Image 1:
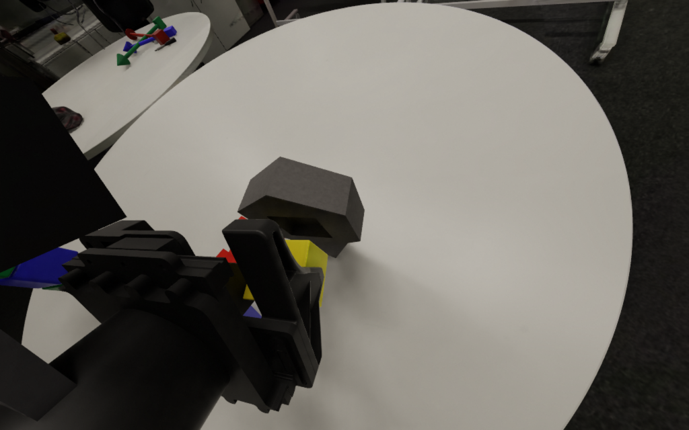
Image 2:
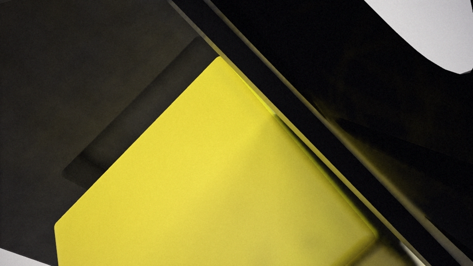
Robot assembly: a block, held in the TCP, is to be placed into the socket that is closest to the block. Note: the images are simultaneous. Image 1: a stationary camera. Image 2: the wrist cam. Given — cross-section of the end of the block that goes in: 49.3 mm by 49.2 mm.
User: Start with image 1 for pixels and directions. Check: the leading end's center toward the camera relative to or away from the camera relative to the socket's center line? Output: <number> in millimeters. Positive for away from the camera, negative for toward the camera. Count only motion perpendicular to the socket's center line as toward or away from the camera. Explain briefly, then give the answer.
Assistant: Image 1: leading end at (295, 247), socket at (301, 227)
Image 2: leading end at (209, 189), socket at (194, 154)
Let g be the gap along the axis, d the offset away from image 1's camera, and s the offset to the right in image 1
s ≈ -0.7 mm
In image 1 it looks 19.2 mm out along the axis: 0.95 g + 0.32 d = 19.2
In image 2 it looks 8.8 mm out along the axis: 0.66 g + 0.75 d + 0.06 s = 8.8
Solving: g = 23.1 mm, d = -8.5 mm
So: -8.5

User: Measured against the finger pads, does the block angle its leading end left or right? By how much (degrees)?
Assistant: Hard to tell from this view: somewhere between 18° left and 12° right. I'd look again from closer, or from another side.

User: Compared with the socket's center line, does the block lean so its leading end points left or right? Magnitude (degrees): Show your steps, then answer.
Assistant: Leading end at (295, 247)
10 mm back along its center line: (293, 257)
If it were straight, that would be at (293, 257)
The difference has a component of 0.7 px right
At about 1.1 px/mm, that's 0.7 / 1.1 = 0.6 mm
Its tail end leans asin(0.6 / 10) = 3° that way, so its leading end points left
So: 3° left
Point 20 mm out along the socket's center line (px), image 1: (296, 246)
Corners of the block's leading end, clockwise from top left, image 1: (257, 238), (309, 239), (328, 254), (285, 253)
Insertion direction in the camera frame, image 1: [0.16, -0.90, 0.41]
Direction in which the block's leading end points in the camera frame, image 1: [0.09, -0.91, 0.41]
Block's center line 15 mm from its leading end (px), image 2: (233, 235)
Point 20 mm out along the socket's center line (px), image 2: (215, 203)
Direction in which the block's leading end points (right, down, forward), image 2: [-0.38, -0.54, 0.75]
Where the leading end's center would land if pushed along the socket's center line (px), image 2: (185, 133)
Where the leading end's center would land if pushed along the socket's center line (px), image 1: (301, 225)
